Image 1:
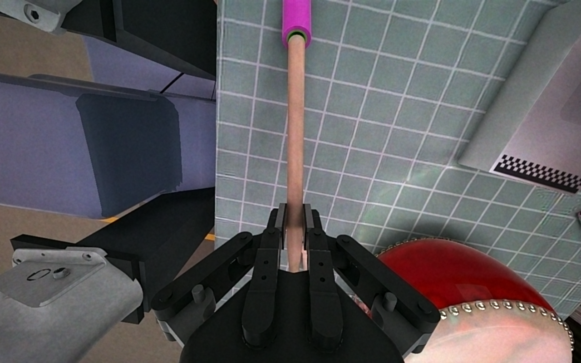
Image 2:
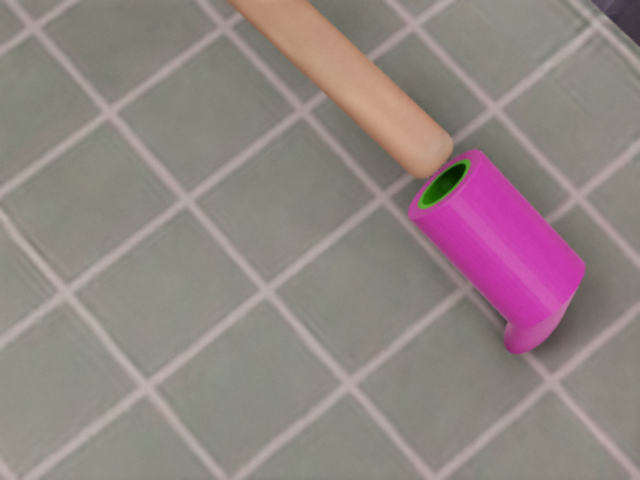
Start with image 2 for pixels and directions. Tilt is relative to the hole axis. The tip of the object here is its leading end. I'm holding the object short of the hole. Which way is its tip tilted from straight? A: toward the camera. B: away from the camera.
A

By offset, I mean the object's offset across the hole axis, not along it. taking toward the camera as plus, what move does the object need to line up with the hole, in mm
-6.8 mm

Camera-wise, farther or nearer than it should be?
Nearer

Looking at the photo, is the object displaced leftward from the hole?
No

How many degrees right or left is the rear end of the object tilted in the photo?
3° left.

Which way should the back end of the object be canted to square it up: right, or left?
It should be canted right.
